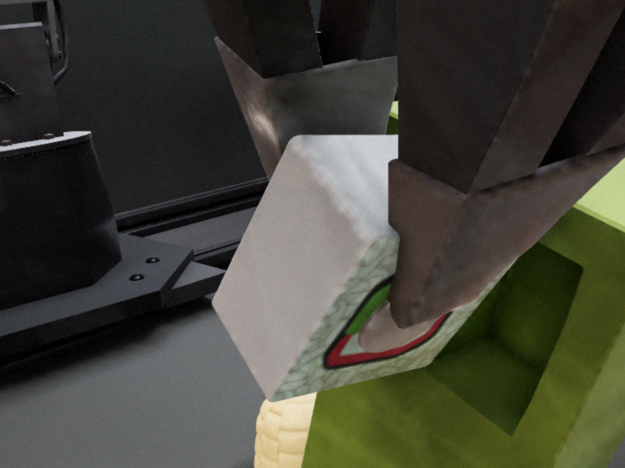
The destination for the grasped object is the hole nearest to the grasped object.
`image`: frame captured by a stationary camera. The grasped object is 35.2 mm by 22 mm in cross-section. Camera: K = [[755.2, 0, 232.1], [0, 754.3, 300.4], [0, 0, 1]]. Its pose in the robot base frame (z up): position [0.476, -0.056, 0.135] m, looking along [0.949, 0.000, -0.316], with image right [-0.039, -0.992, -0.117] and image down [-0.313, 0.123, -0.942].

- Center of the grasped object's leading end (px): (447, 255)
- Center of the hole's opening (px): (491, 324)
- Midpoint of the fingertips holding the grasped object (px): (362, 279)
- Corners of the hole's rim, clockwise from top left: (467, 203), (588, 269), (514, 439), (417, 365)
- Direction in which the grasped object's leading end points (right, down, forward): [0.83, -0.11, 0.55]
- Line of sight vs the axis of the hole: 42°
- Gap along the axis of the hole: 7 mm
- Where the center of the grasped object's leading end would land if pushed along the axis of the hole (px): (474, 245)
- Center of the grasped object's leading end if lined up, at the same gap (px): (465, 336)
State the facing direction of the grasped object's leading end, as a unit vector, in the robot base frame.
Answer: [0.52, -0.84, -0.16]
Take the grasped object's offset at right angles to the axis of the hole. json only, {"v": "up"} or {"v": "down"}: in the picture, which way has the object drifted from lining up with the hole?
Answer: {"v": "up"}
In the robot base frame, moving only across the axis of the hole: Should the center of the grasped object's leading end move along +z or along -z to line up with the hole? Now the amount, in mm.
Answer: -z, 14 mm
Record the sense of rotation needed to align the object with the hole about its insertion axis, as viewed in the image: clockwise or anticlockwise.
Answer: anticlockwise
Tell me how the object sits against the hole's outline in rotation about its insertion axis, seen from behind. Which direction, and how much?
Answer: Clockwise, 15 degrees
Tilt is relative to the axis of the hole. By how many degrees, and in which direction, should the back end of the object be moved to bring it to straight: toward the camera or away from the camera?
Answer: 3°, away from the camera
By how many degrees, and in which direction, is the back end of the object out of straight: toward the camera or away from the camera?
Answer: 3°, toward the camera
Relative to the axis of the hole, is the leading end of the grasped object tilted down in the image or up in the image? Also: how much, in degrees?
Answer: Down, 9°
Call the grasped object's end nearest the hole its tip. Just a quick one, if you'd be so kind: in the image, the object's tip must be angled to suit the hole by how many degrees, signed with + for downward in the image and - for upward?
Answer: -9°
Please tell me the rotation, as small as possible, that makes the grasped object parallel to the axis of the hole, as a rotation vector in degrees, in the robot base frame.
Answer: [-8, -5, 1]
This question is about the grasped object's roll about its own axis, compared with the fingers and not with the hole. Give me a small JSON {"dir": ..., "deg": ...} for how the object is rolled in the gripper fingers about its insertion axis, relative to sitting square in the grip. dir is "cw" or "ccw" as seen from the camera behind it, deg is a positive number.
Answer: {"dir": "cw", "deg": 14}
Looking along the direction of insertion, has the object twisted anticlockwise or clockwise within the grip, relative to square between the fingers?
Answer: clockwise
